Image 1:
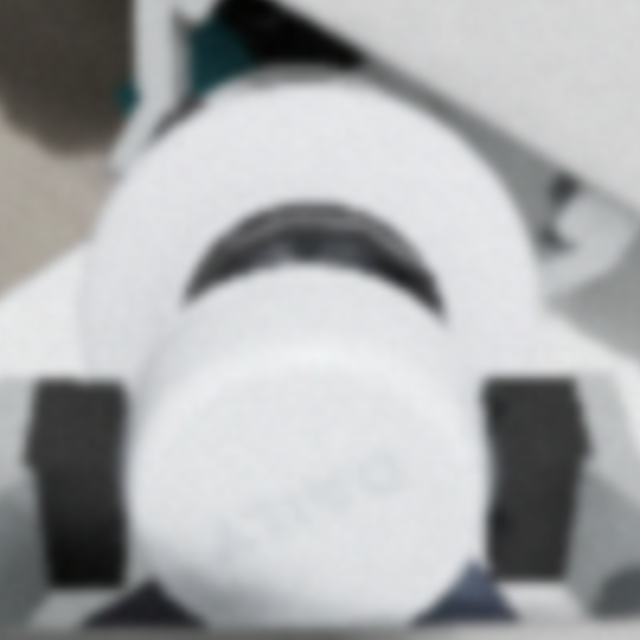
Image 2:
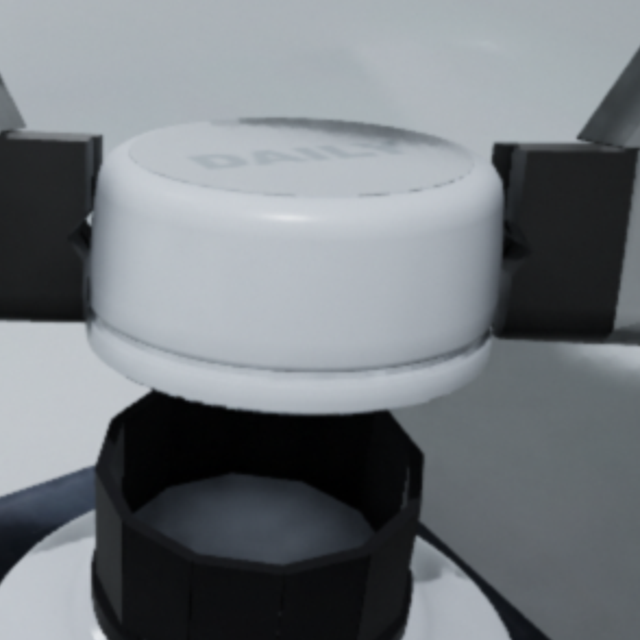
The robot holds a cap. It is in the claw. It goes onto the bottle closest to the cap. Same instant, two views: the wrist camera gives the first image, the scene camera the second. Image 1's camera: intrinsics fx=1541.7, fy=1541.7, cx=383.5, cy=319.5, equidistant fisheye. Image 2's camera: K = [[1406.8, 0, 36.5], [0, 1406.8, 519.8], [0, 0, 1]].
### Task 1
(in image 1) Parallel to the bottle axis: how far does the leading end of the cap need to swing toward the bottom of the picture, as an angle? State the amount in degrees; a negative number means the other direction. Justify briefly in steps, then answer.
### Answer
Leading end at (304, 425)
10 mm back along its center line: (306, 469)
If it were straight, that would be at (306, 449)
The difference has a component of 21.3 px toward the bottom of the picture
At about 8.88 px/mm, that's 21.3 / 8.88 = 2.4 mm
Its back end leans asin(2.4 / 10) = 14° that way, so its leading end points toward the top of the picture
=> 14
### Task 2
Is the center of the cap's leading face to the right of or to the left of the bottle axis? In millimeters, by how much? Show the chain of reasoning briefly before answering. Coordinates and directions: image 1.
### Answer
Leading end at (304, 425), bottle at (315, 363)
Gap along the axis ≈ 12.4 mm
Pushed straight on, it lands at (303, 400)
Its miss has a component of 12.8 px left
Scale that way ≈ 8.22 px/mm
Offset = 12.8 / 8.22 = 1.6 mm
=> Left, 1.6 mm
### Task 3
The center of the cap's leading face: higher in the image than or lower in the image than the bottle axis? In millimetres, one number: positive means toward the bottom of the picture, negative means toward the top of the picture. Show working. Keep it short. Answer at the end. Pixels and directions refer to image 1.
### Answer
Leading end at (304, 425), bottle at (315, 363)
Gap along the axis ≈ 12.4 mm
Pushed straight on, it lands at (303, 400)
Its miss has a component of 36.3 px toward the bottom of the picture
Scale that way ≈ 8.01 px/mm
Offset = 36.3 / 8.01 = 4.5 mm
=> 4.5
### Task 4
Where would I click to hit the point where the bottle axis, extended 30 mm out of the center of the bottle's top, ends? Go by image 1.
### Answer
(322, 426)
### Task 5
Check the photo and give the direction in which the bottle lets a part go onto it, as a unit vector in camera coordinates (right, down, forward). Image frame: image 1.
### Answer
[-0.07, -0.19, 0.98]
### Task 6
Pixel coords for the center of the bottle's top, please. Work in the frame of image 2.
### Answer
(259, 461)
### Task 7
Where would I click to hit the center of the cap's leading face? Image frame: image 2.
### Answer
(283, 339)
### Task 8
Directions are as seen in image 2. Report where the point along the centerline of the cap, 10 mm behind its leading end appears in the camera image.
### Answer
(291, 243)
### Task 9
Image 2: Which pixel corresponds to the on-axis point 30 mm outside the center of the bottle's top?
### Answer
(281, 205)
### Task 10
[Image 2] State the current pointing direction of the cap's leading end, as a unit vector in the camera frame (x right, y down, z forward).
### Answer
[0.00, 0.89, 0.46]
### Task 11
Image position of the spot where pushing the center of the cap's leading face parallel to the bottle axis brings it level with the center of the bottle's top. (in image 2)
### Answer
(274, 436)
